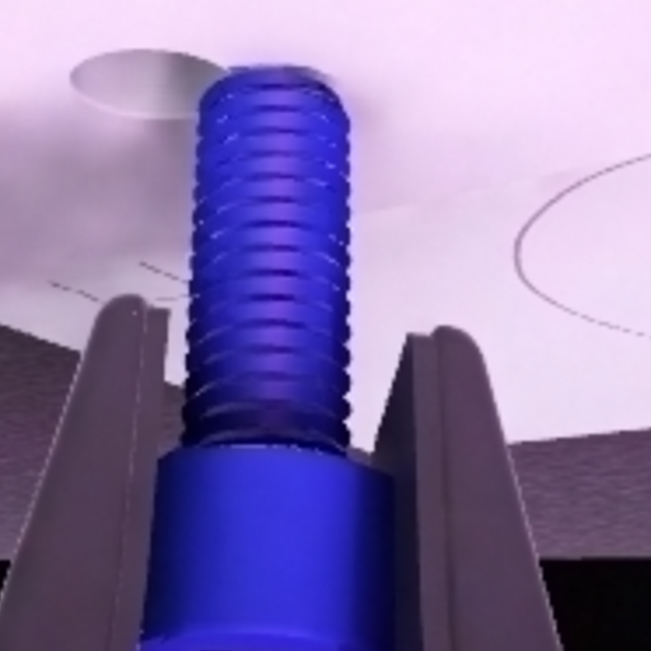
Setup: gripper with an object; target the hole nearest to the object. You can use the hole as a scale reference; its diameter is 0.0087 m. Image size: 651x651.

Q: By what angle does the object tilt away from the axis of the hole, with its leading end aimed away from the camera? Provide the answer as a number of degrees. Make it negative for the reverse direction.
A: 8
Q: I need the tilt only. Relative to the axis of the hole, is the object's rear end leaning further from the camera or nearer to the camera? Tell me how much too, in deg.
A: 8° nearer
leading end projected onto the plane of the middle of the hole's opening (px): (274, 88)
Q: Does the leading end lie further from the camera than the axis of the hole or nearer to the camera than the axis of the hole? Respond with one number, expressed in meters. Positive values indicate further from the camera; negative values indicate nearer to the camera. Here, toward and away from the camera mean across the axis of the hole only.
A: -0.0007
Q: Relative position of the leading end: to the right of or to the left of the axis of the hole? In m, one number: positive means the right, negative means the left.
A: 0.0064
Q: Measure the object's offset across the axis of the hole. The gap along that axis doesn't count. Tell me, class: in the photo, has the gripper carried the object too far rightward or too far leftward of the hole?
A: It has carried it too far rightward.
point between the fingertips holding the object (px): (289, 379)
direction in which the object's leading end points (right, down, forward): [0.07, -0.81, 0.59]
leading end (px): (274, 110)
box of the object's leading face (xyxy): [198, 70, 350, 147]
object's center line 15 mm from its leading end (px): (267, 385)
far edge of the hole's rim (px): (154, 119)
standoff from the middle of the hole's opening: 0.0013 m
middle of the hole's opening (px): (153, 87)
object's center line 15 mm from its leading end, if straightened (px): (266, 398)
